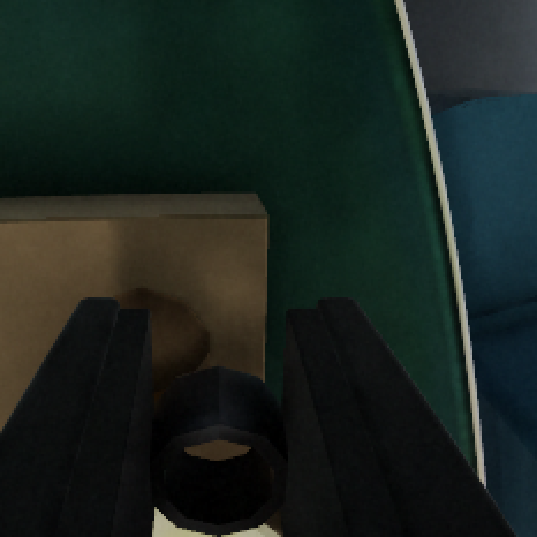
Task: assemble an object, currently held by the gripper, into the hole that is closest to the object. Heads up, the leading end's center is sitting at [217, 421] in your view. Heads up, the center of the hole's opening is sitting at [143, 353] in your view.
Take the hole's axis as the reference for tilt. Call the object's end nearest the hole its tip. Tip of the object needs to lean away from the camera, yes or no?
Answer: Yes
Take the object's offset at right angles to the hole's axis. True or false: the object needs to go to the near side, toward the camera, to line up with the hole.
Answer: True
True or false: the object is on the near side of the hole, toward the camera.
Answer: False
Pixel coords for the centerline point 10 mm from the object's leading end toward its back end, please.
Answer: [218, 479]
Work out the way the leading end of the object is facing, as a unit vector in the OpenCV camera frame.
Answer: [0.02, -0.46, 0.89]
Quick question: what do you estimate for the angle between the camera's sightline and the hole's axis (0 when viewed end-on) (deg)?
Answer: 22°
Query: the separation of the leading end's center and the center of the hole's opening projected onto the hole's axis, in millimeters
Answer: 12.0 mm
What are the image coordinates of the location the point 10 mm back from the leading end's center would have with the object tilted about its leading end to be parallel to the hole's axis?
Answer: [220, 467]
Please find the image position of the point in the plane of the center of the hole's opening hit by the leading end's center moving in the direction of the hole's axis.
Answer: [214, 378]
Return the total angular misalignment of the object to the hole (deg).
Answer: 8°
